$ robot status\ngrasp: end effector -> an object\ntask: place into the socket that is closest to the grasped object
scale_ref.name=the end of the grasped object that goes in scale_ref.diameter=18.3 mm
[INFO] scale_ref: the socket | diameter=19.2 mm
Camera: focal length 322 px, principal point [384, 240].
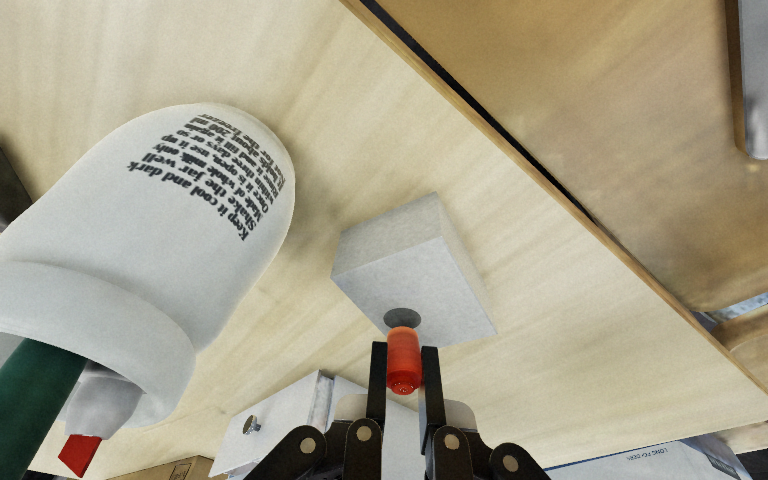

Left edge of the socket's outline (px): [383, 319]
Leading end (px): [402, 335]
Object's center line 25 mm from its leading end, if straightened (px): [401, 385]
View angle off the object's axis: 53°
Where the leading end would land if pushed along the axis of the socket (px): [402, 326]
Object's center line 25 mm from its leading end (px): [402, 383]
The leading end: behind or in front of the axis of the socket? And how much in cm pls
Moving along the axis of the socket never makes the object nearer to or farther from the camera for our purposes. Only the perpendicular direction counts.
Behind, 0.59 cm
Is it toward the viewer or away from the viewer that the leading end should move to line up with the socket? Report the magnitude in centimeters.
Toward, 0.59 cm
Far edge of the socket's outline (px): [402, 330]
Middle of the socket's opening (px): [402, 319]
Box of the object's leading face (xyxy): [386, 325, 418, 345]
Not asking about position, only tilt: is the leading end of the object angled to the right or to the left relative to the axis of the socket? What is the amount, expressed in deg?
Left, 1°
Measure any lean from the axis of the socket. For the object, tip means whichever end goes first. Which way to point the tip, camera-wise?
Toward the camera.
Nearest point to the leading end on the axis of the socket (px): [402, 329]
